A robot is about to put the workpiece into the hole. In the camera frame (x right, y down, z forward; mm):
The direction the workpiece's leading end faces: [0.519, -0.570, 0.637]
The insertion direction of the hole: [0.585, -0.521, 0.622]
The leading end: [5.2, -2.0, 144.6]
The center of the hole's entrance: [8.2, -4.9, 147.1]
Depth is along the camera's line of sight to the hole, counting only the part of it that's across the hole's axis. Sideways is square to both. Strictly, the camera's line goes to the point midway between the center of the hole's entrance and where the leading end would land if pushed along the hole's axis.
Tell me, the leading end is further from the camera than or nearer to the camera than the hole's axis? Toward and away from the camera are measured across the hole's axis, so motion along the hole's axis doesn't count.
further

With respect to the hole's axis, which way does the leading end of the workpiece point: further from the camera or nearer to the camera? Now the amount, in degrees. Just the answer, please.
further, 1°

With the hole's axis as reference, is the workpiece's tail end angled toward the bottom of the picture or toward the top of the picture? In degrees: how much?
down, 5°
